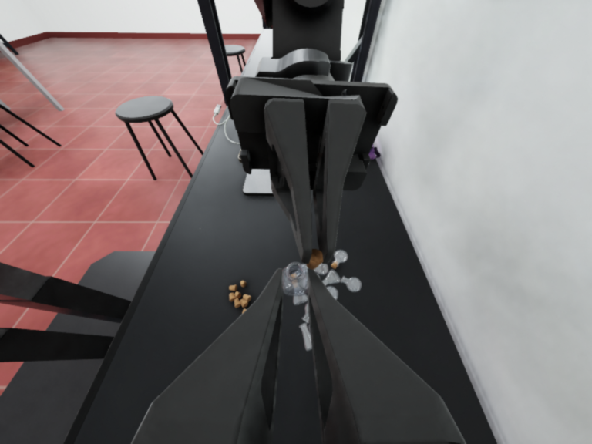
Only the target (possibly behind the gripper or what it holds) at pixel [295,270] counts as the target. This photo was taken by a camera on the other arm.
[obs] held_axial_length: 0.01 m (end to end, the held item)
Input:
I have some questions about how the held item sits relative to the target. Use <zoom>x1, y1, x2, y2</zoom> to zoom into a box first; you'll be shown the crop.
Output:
<zoom>260, 220, 360, 320</zoom>
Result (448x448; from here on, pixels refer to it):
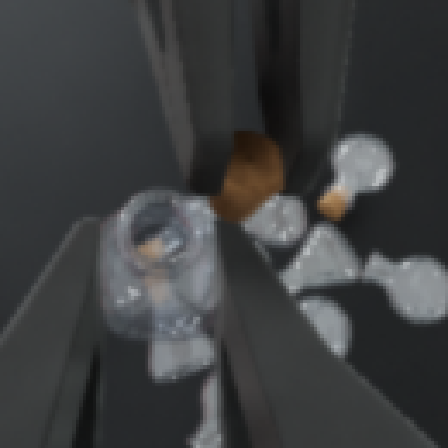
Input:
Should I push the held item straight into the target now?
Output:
Not yet. Tilt the held item's upper end 11° left and 9° towards the camera, pivoting on its bottom. Shift the held item 7.5 mm left and 3.1 mm towards the camera. Then guide it straight in.
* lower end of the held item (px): (229,204)
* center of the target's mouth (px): (160,227)
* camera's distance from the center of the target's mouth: 9.7 cm
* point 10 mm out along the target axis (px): (160,193)
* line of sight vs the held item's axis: 34°
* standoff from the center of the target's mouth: 2.0 mm
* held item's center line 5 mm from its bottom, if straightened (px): (233,186)
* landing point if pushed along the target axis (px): (228,210)
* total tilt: 14°
